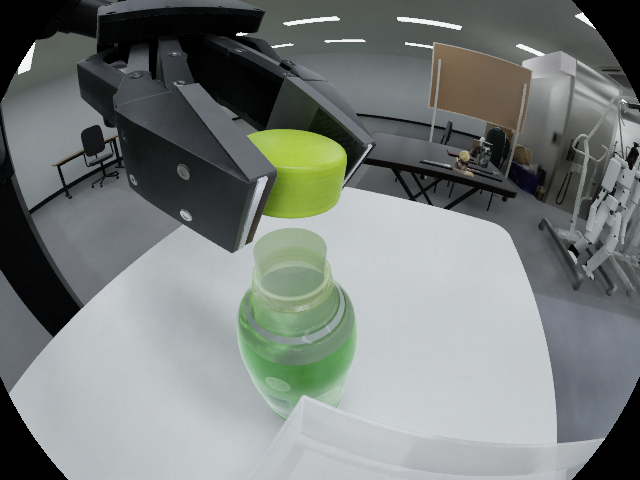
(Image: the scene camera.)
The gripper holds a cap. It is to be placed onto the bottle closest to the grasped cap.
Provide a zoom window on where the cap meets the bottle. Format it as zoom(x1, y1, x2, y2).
zoom(180, 90, 440, 350)
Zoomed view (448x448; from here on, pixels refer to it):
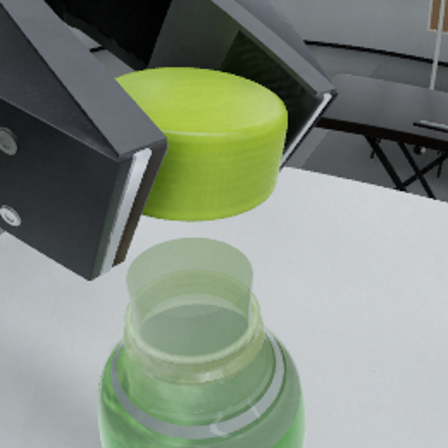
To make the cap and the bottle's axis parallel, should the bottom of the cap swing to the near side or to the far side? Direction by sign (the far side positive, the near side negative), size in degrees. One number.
-7
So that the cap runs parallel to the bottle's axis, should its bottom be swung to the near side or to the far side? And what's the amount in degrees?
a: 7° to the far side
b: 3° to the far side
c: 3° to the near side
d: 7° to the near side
d
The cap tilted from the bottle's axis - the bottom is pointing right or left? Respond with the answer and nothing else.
Left
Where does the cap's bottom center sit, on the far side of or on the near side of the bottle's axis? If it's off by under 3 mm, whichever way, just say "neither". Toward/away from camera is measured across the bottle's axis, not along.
Near side
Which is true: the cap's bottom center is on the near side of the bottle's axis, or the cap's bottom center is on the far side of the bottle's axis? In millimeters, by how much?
4 mm to the near side
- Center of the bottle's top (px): (189, 272)
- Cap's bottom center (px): (184, 164)
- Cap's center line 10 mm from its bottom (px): (189, 107)
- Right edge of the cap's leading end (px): (275, 168)
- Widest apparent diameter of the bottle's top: 128 px
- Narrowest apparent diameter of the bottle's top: 79 px
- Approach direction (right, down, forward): [-0.02, 0.81, 0.59]
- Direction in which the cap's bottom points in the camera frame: [-0.13, 0.73, 0.67]
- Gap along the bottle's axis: 25 mm
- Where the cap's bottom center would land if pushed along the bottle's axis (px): (191, 284)
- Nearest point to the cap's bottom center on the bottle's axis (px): (182, 156)
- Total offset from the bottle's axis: 4 mm
